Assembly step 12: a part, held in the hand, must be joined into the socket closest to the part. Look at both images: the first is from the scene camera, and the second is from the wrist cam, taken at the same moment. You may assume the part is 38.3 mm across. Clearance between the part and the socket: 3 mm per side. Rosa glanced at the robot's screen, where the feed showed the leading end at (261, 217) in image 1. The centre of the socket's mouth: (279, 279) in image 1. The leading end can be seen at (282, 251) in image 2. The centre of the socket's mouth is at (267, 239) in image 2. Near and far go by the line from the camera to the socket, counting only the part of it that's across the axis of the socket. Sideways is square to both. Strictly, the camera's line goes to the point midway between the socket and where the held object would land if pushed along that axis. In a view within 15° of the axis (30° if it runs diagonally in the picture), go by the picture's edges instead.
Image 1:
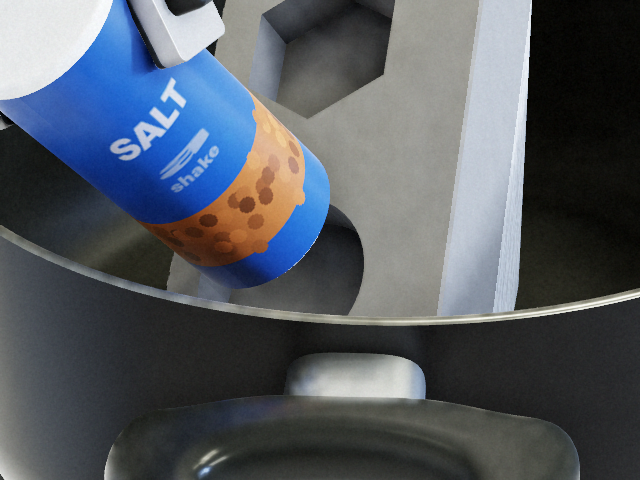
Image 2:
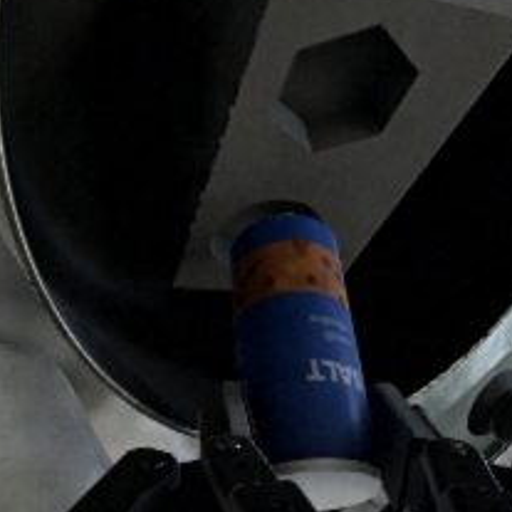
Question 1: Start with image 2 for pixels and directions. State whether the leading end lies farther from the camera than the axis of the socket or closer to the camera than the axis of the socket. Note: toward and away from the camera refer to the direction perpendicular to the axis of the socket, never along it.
Closer
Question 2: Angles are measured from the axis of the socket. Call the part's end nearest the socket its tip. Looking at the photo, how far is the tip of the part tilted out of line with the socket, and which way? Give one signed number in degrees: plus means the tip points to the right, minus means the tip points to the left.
4°
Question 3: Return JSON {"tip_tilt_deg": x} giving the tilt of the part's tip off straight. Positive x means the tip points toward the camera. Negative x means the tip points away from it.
{"tip_tilt_deg": -5}
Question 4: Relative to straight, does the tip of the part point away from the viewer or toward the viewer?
away
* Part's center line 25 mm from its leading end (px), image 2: (289, 306)
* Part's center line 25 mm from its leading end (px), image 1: (203, 165)
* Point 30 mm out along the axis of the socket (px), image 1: (222, 224)
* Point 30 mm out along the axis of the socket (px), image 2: (280, 303)
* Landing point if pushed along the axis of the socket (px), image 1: (285, 241)
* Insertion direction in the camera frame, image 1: [0.41, 0.43, 0.80]
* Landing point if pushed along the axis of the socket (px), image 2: (276, 222)
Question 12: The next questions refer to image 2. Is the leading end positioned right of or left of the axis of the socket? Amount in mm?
5 mm right
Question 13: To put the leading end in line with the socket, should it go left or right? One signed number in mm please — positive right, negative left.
-5
